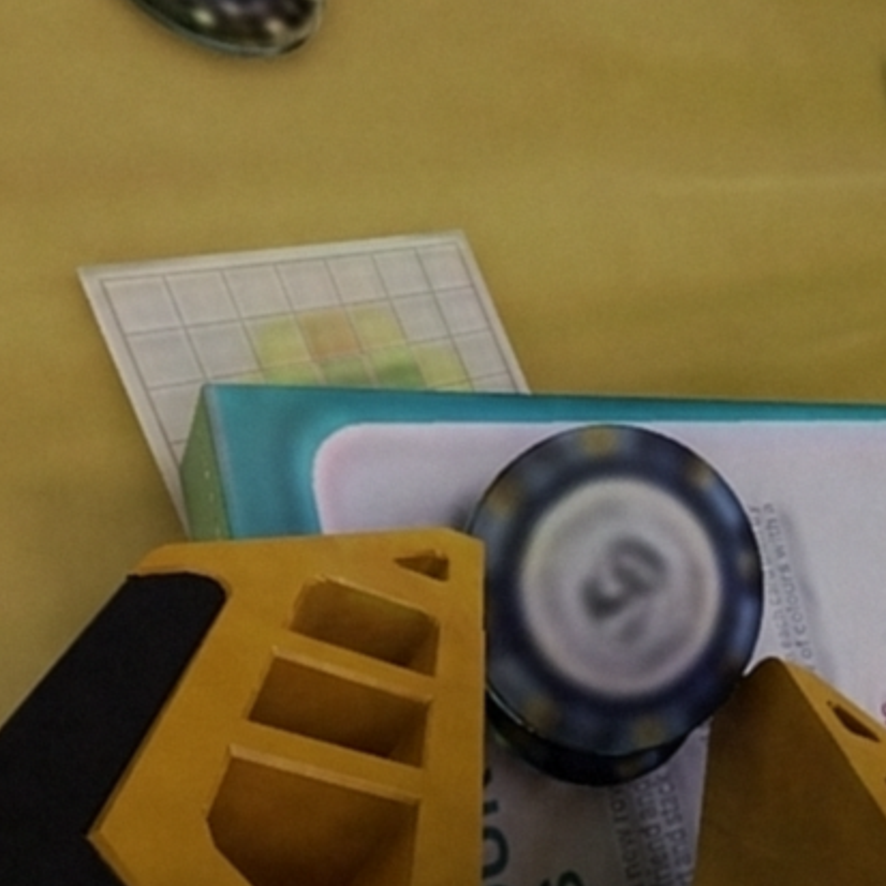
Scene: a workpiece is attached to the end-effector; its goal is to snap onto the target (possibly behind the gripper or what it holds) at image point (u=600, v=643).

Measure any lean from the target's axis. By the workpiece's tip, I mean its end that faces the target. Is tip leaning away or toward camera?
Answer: away
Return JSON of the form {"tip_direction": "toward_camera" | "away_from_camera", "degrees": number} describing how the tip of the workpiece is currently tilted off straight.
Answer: {"tip_direction": "away_from_camera", "degrees": 12}
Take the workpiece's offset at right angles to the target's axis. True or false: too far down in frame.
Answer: False
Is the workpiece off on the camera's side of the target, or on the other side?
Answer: the camera's side
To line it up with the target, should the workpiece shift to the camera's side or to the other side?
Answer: the other side
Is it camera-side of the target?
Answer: Yes.
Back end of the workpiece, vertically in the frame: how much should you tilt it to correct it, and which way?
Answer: 7°, up
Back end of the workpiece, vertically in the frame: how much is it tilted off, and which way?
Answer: 7°, down
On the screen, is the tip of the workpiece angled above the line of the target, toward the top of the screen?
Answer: Yes
